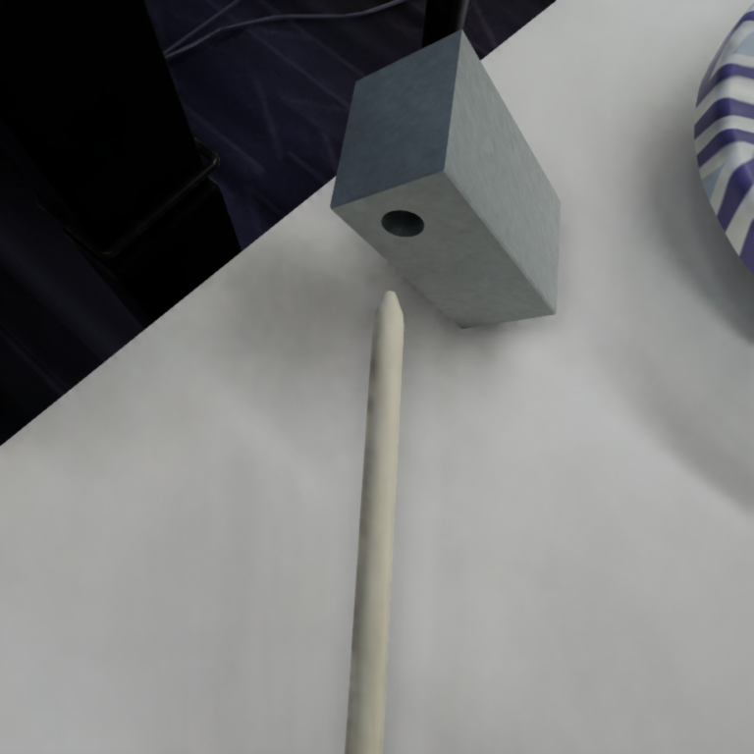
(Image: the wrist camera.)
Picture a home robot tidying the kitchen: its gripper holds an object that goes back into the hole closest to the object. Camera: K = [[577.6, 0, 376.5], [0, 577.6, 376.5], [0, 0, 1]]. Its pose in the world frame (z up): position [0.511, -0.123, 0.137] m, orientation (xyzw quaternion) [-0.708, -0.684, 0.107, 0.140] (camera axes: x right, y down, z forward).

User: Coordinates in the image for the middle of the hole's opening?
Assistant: (402, 224)

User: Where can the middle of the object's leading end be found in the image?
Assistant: (390, 293)

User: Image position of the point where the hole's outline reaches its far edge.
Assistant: (400, 236)

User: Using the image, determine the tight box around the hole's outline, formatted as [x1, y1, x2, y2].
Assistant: [381, 210, 424, 236]

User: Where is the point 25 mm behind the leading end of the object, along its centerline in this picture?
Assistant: (382, 429)

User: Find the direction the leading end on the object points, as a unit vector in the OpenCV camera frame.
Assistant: [0.06, -0.97, 0.24]

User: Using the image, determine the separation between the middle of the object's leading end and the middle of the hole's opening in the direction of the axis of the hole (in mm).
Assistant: 16.4 mm

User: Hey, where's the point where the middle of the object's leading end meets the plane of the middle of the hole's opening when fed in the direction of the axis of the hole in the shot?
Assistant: (401, 218)

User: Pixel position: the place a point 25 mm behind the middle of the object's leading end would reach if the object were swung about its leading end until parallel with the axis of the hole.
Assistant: (369, 424)

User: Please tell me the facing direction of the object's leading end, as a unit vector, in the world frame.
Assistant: [-0.99, 0.10, 0.11]

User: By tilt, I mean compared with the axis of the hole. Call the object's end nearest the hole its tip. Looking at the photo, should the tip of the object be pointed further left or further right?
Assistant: It should be pointed further right.

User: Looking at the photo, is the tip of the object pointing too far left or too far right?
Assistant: It's pointing too far left.

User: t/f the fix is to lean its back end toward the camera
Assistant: true

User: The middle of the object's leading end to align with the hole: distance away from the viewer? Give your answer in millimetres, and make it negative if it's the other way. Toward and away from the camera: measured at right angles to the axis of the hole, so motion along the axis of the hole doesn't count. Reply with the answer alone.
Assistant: 1.9

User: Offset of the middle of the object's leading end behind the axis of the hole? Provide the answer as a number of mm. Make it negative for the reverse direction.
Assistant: -1.9

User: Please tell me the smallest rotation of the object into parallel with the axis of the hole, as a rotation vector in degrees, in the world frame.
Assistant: [-1, -6, -5]

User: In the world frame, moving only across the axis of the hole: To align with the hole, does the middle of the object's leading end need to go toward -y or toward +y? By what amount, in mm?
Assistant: +y, 0.4 mm
